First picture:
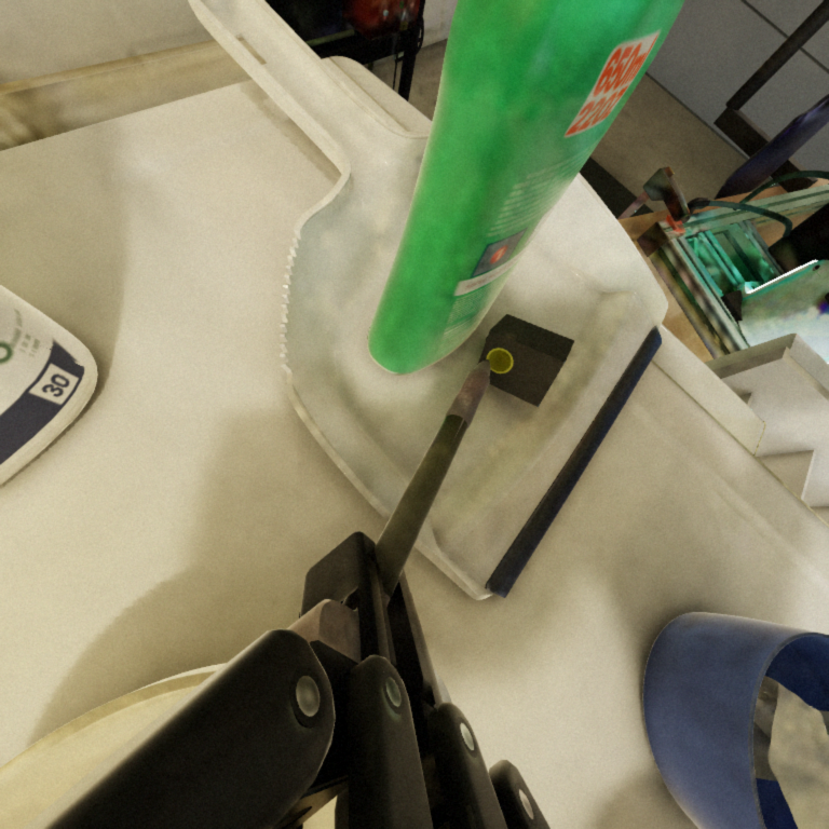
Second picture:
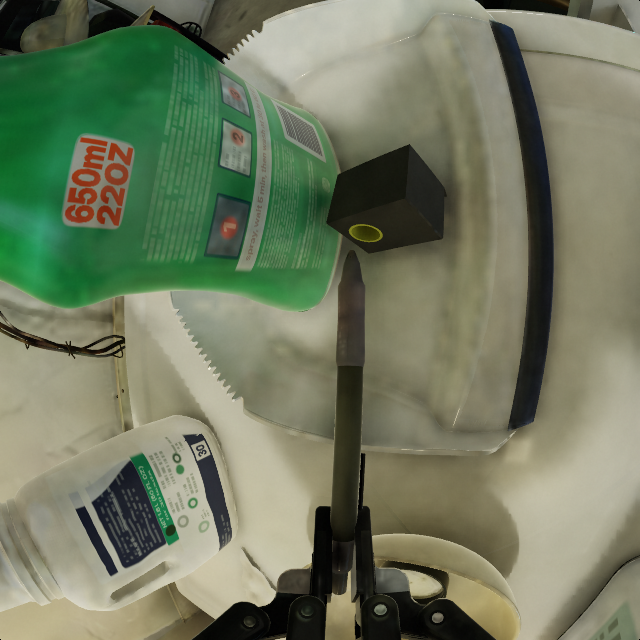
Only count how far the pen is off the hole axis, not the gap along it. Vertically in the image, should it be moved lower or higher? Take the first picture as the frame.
Lower

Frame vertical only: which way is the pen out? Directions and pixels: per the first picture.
Toward the top

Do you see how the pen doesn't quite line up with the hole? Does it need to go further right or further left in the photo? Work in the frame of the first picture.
It needs to go further right.

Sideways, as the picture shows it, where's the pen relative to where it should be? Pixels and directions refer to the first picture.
Too far left

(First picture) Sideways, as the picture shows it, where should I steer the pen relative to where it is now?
Further right

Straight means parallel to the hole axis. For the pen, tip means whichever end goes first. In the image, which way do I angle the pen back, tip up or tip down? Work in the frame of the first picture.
Tip down

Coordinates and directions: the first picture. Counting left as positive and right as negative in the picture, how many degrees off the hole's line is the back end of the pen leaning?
-6°

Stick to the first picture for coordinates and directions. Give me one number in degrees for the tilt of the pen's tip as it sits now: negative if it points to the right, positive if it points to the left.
+6°
